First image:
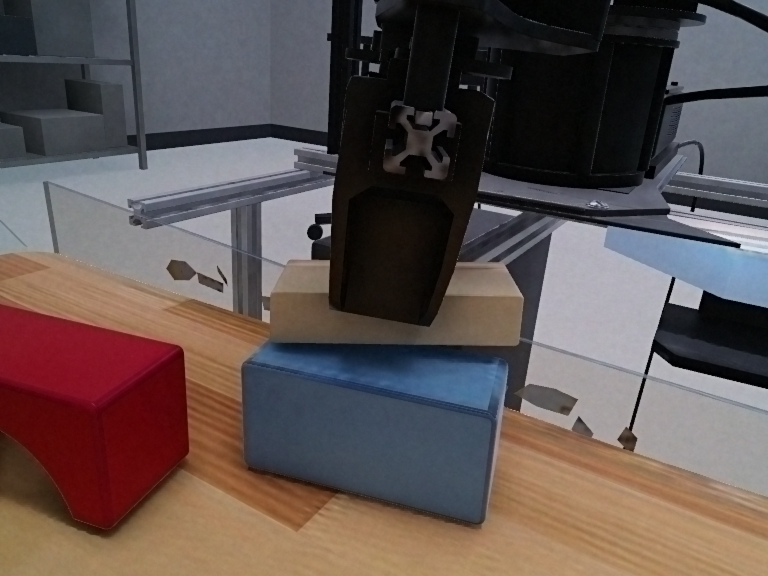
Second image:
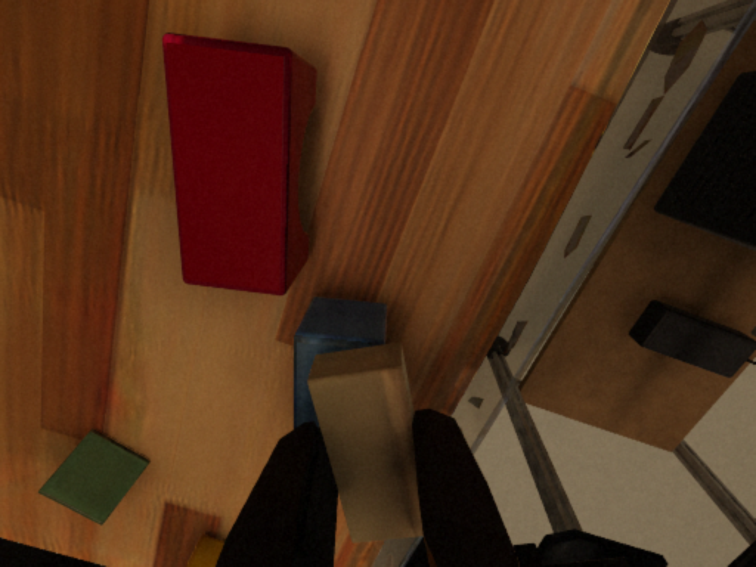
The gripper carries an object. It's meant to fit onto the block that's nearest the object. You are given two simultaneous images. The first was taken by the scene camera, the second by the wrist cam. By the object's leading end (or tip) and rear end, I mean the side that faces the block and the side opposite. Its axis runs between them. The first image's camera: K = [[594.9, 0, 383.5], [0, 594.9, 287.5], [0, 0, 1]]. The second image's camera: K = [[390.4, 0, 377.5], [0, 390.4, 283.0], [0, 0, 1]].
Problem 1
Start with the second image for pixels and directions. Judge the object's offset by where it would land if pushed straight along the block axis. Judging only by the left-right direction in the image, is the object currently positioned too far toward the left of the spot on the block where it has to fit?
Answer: No
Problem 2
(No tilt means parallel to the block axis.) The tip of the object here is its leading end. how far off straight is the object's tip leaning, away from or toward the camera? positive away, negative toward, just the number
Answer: +4°
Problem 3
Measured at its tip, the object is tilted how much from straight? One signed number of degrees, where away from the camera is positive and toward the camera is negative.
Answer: +4°
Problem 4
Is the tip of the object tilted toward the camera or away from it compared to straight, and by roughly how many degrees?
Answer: Away from the camera, 4°
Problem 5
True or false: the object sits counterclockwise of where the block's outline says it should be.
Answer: True.
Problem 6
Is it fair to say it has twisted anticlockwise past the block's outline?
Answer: Yes
